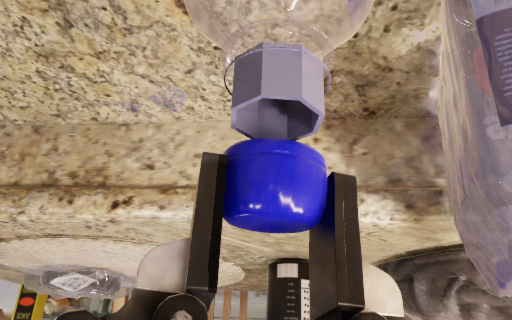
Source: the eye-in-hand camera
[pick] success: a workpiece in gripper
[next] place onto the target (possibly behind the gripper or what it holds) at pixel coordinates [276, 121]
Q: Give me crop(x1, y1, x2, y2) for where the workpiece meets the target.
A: crop(160, 60, 400, 300)
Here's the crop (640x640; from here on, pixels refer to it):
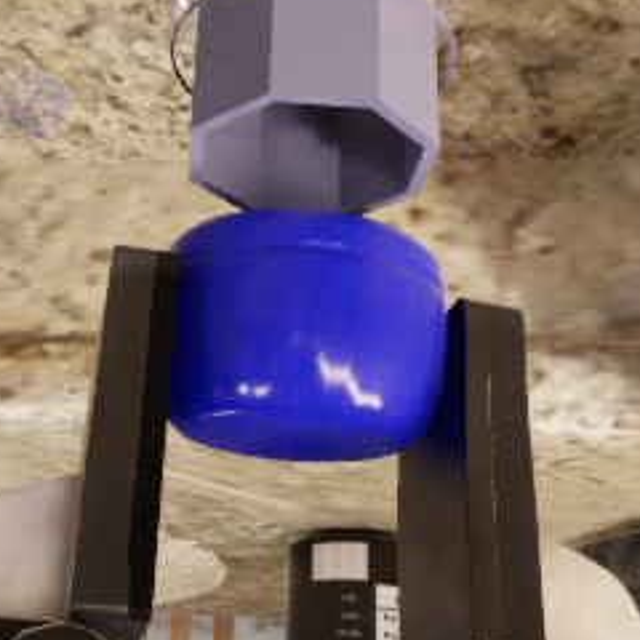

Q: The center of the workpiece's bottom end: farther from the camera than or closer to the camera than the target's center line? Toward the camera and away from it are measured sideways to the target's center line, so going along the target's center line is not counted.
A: farther

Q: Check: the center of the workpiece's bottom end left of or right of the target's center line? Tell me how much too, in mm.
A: 0 mm

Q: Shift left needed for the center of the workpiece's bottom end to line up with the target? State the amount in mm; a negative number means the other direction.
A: 0

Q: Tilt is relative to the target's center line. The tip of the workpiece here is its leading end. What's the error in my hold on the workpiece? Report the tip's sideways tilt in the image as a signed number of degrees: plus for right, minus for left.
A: 2°

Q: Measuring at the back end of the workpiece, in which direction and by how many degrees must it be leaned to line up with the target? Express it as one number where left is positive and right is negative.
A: -2°

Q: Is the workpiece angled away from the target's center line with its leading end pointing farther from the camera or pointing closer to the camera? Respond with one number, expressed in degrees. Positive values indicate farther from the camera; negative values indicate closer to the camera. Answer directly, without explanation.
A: -4

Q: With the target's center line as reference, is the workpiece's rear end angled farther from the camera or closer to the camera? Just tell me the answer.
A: farther

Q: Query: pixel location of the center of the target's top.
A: (309, 164)

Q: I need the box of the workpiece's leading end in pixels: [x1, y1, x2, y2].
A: [167, 204, 441, 306]

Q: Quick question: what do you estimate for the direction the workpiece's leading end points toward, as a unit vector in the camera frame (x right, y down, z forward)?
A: [0.08, -0.93, 0.36]

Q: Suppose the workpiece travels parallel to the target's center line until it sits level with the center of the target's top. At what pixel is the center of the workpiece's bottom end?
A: (304, 230)

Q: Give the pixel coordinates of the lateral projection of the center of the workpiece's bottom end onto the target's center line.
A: (308, 198)

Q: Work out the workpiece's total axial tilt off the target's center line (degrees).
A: 5°
